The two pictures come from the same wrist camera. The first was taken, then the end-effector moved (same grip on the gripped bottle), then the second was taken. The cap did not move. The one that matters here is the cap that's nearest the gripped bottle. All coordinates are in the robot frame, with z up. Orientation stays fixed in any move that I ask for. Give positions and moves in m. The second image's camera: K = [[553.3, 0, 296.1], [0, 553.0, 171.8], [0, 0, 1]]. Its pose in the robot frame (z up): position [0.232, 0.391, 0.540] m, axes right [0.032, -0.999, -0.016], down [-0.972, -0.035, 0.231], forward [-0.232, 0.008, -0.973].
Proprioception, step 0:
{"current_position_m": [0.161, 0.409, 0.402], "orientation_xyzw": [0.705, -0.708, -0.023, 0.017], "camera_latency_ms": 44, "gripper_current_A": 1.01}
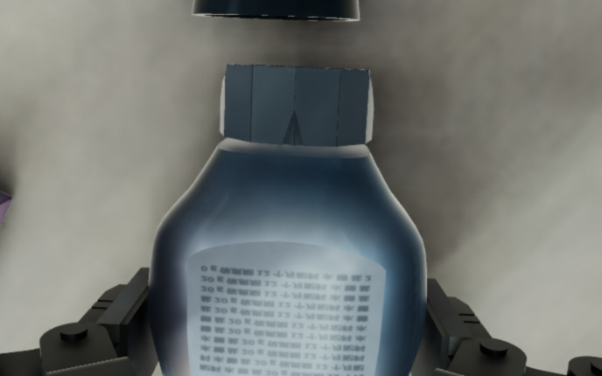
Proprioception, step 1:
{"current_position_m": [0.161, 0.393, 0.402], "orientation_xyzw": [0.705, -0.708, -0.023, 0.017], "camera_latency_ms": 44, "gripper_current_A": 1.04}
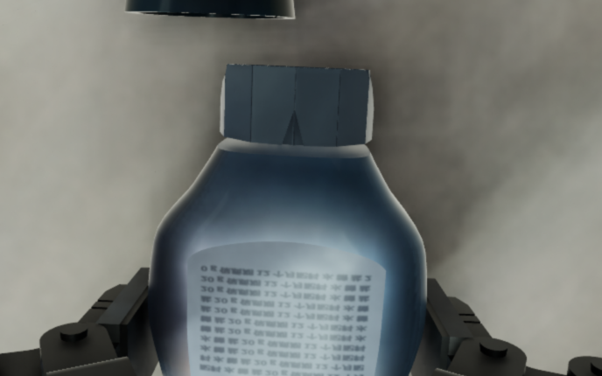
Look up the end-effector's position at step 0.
[0.161, 0.409, 0.402]
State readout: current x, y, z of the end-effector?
[0.161, 0.393, 0.402]
